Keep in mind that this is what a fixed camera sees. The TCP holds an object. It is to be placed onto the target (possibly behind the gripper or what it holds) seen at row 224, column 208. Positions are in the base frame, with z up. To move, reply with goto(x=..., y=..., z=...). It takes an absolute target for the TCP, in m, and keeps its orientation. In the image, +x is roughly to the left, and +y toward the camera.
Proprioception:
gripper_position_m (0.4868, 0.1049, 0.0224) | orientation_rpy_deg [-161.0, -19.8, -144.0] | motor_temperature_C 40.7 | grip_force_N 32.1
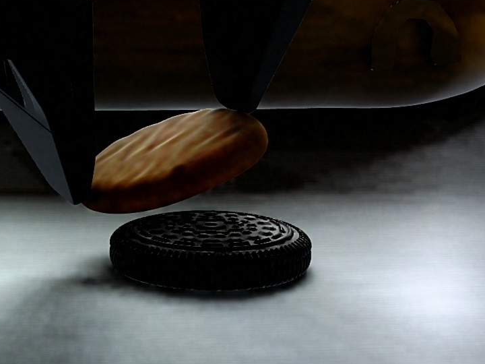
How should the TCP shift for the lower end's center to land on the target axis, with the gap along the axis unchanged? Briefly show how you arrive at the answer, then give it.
Now at (0.4868, 0.1049, 0.0224)
Move by (-0.0075, 0.0101, 0.0000)
x: 0.4868 - 0.0075 = 0.4793
y: 0.1049 + 0.0101 = 0.1150
z: 0.0224 + 0.0000 = 0.0224
=> goto(x=0.4793, y=0.1150, z=0.0224)
